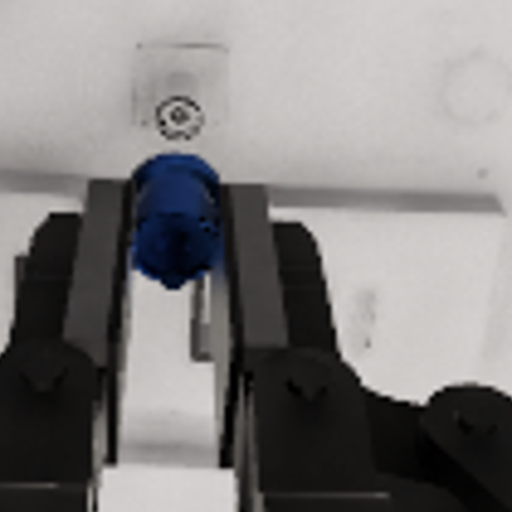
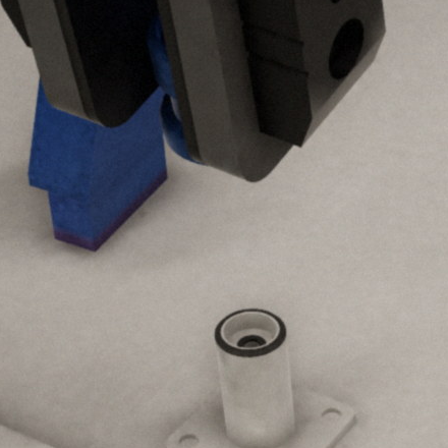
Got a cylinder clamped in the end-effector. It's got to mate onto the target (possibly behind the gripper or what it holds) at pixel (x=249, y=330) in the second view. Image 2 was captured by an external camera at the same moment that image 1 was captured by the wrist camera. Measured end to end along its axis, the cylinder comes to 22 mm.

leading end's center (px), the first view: (174, 189)
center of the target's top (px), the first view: (178, 120)
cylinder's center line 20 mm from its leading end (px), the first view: (172, 271)
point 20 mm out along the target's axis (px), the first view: (175, 164)
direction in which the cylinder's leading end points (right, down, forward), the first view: [0.05, -0.46, 0.88]
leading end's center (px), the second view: (229, 124)
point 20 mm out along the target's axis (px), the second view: (236, 193)
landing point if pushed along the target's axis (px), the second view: (249, 330)
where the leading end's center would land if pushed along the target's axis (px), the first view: (178, 120)
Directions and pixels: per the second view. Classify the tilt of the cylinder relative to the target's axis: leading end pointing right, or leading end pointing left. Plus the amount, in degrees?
right, 5 degrees
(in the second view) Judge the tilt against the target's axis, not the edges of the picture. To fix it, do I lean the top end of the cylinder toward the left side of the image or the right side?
Right side
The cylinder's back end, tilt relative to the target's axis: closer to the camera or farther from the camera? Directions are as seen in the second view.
closer
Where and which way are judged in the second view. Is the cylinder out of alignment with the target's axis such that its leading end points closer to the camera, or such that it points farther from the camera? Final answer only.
farther
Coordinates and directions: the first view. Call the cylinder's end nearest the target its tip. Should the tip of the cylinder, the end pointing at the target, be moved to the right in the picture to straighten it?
Yes
